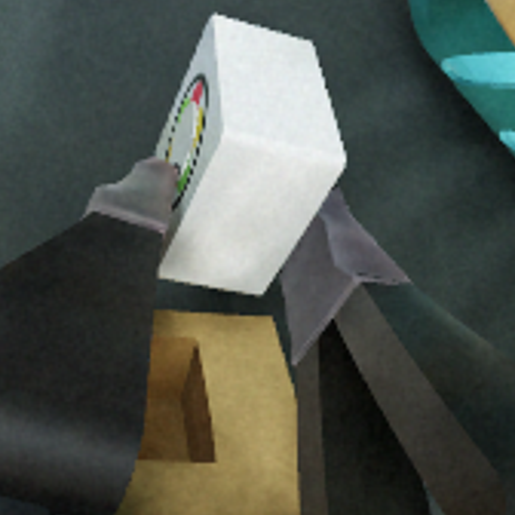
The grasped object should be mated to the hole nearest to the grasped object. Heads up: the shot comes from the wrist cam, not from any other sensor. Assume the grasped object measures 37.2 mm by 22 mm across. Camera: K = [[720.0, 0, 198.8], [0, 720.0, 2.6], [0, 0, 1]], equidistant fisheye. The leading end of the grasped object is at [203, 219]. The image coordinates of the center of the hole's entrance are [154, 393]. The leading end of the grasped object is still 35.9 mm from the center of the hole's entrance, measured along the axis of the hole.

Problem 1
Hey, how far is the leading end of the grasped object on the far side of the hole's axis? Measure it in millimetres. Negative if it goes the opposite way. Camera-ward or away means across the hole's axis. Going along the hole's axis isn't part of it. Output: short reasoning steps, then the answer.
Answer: Leading end at [203, 219], hole at [154, 393]
Gap along the axis ≈ 35.9 mm
Pushed straight in, it lands at [175, 344]
Its miss has a component of 51.5 px farther from the camera
Scale that way ≈ 3.03 px/mm
Offset = 51.5 / 3.03 = 17.0 mm
Answer: 17.0
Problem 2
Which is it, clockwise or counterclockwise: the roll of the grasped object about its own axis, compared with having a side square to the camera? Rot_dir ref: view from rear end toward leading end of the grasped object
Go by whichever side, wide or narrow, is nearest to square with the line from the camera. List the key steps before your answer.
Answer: Across its leading end, its midline runs from [154, 208] to [251, 229]
Square to the camera, that would run from [157, 196] to [250, 242]
So it's rolled about 21° counterclockwise
Answer: counterclockwise
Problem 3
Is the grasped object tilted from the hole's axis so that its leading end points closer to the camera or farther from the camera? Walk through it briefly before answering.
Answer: If it were straight, the grasped object would be seen about 58° from end-on
It's seen about 47° from end-on
Its rear end leans 58 - 47 = 11° closer to the camera, so its leading end points farther from the camera
Answer: farther
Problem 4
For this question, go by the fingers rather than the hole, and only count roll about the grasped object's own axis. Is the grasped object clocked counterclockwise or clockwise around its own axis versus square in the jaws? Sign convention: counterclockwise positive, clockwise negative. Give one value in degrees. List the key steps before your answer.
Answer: Across its leading end, its midline runs from [154, 208] to [251, 229]
Square in the fingers, that would run from [154, 205] to [252, 232]
So it's rolled about 5° counterclockwise
Answer: 5
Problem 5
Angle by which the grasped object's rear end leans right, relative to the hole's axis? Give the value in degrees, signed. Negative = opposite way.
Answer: 10
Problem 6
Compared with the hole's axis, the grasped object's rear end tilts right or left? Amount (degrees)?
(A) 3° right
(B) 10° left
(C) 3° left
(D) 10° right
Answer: D
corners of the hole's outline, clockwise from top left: [101, 330], [198, 338], [218, 463], [101, 457]
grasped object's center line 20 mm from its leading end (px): [238, 150]
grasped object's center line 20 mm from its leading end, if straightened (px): [222, 134]
